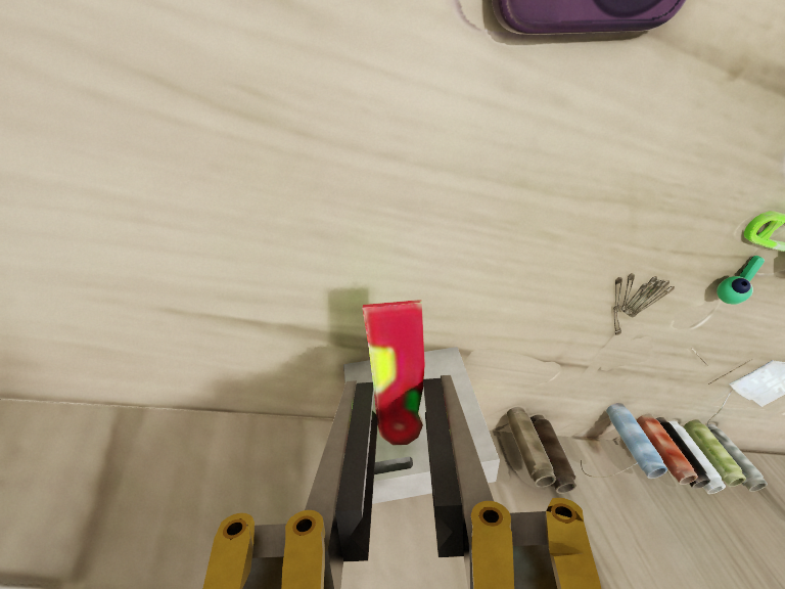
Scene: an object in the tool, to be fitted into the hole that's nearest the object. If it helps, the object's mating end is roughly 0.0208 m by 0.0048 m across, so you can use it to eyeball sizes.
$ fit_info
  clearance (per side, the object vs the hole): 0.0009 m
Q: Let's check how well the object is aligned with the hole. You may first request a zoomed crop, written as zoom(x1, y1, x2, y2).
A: zoom(250, 290, 520, 560)
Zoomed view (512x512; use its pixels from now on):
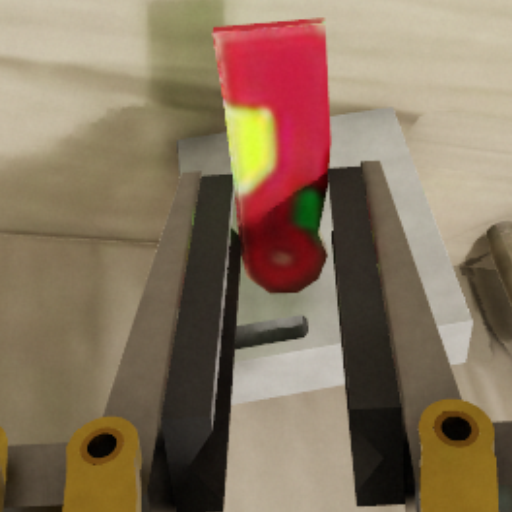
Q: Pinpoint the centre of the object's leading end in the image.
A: [287, 289]
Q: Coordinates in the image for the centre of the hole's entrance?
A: [266, 332]
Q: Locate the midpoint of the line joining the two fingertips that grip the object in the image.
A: [283, 211]
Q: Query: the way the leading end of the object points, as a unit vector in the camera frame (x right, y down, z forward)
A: [0.07, 0.91, 0.41]
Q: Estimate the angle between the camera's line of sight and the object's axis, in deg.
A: 47
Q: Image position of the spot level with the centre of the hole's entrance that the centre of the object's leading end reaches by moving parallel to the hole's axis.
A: [291, 341]
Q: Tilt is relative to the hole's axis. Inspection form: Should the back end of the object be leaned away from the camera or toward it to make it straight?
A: The back end should be leaned 15° toward the camera.
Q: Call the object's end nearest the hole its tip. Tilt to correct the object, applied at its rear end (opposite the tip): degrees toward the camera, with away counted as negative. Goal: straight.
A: 15°
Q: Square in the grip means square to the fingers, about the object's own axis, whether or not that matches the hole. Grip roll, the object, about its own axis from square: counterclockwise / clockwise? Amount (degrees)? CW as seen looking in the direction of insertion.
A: 6° counterclockwise
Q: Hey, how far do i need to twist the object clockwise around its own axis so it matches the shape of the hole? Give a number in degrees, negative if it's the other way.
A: -2
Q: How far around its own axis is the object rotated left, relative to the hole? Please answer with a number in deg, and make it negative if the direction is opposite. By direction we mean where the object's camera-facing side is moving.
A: 2
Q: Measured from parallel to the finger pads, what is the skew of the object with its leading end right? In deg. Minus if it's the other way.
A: -1
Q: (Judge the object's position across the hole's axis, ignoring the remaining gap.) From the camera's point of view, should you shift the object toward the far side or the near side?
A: The far side
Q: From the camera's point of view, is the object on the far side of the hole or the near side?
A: The near side
